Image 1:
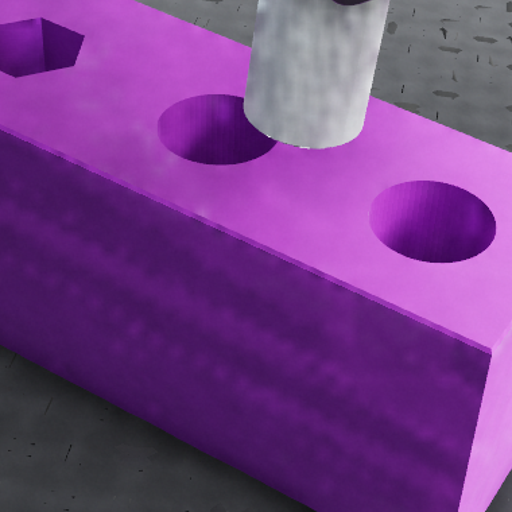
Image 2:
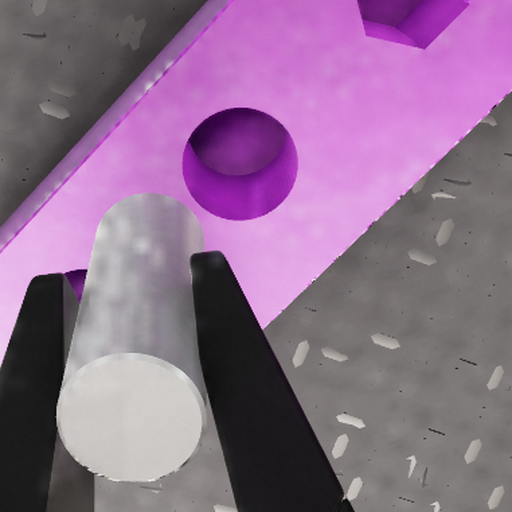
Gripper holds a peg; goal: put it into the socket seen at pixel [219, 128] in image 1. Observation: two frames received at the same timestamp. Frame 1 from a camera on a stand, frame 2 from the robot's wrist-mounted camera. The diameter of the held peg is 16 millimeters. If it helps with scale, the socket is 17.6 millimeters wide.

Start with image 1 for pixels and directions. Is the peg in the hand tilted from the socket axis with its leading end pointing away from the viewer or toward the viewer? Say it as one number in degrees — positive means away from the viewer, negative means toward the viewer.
-2
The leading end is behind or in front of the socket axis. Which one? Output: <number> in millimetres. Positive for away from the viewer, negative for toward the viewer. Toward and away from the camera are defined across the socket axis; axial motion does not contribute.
-11.2
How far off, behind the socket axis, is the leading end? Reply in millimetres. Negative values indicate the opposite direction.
-11.2
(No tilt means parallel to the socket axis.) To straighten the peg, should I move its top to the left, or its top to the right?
Top to the left
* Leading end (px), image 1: [303, 116]
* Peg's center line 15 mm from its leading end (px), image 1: [321, 17]
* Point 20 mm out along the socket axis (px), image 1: [221, 7]
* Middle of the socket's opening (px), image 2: [239, 164]
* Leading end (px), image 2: [150, 243]
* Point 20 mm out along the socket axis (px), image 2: [242, 198]
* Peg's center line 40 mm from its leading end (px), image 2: [135, 379]
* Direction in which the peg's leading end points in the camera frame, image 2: [0.05, -0.40, 0.92]
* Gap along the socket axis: 10.7 mm
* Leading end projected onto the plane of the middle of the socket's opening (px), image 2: [154, 222]
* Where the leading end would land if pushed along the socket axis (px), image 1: [298, 179]
